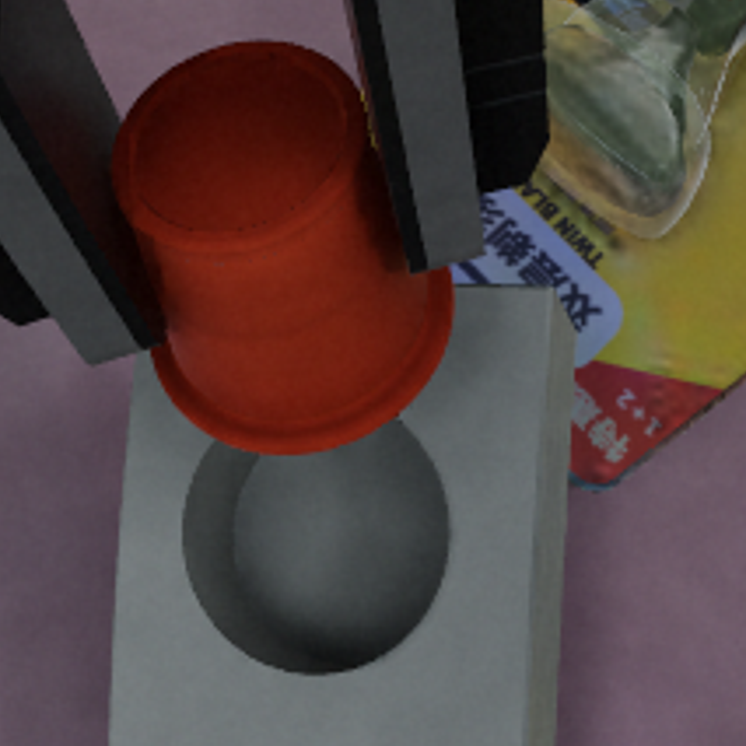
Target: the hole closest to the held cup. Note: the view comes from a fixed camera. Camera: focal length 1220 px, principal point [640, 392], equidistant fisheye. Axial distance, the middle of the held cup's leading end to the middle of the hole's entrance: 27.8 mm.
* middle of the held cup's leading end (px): [300, 314]
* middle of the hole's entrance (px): [311, 532]
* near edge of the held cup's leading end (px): [442, 363]
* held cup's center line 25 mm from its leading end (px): [245, 164]
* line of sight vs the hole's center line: 18°
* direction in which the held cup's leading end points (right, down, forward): [-0.05, 0.44, 0.90]
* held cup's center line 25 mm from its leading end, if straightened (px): [204, 247]
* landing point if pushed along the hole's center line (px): [373, 363]
